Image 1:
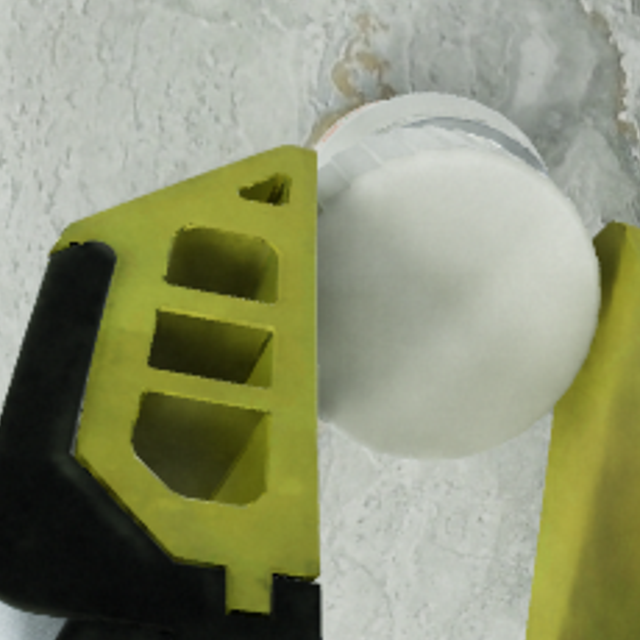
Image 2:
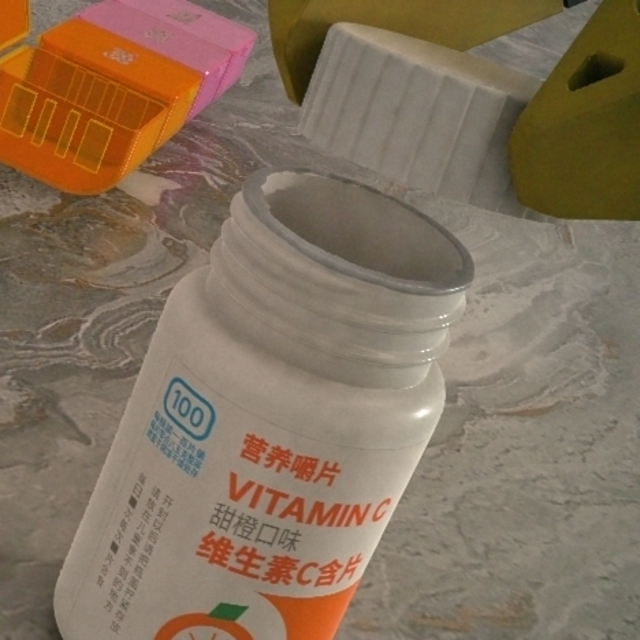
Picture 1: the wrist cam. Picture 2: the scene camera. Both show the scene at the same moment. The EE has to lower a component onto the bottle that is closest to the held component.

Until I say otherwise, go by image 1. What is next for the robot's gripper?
Swing the component's rear end 7° left and 7° up in the image, pivoting on its leading end. Move the component 5.5 mm right and 3.9 mm up in the image. Then push it straight on.
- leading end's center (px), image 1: x=418, y=278
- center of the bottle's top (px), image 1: x=447, y=239
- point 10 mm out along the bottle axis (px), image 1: x=458, y=248
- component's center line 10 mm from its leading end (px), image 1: x=437, y=300
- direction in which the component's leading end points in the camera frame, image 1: [-0.27, -0.34, 0.90]
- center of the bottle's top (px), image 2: x=361, y=224
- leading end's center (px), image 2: x=435, y=171
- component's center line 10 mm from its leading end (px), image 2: x=460, y=103
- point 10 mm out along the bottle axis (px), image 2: x=388, y=162
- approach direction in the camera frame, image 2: [-0.32, 0.84, 0.43]
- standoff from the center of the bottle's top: 11.1 mm
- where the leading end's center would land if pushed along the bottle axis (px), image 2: x=405, y=238
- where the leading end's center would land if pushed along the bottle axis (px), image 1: x=410, y=266
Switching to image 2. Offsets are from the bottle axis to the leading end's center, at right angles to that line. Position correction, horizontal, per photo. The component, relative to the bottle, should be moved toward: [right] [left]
Left
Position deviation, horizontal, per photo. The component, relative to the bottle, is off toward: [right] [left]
Right
